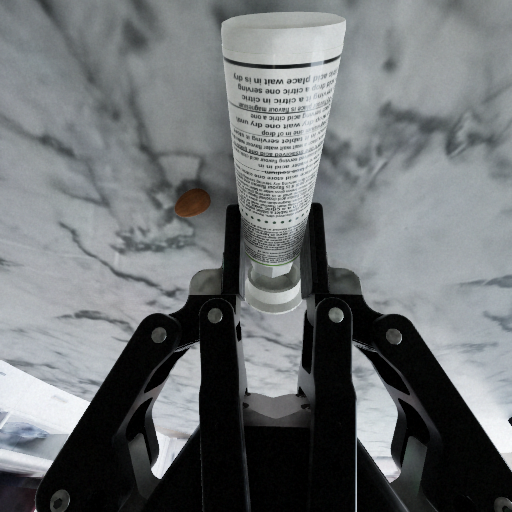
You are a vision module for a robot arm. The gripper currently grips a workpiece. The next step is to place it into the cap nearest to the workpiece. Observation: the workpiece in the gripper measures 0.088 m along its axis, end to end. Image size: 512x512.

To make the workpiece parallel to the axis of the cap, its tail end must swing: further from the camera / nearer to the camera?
further

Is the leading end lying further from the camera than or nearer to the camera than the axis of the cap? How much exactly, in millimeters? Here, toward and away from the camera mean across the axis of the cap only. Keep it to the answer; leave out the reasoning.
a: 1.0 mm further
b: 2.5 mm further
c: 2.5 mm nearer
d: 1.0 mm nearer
b

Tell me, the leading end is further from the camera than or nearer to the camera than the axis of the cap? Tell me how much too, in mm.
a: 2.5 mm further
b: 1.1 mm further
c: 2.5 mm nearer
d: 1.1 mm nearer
a
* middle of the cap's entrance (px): [273, 273]
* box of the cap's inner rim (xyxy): [250, 258, 297, 290]
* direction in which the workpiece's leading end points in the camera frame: [0.03, 0.63, 0.78]
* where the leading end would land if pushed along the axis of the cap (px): [271, 270]
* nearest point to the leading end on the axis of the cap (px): [274, 262]
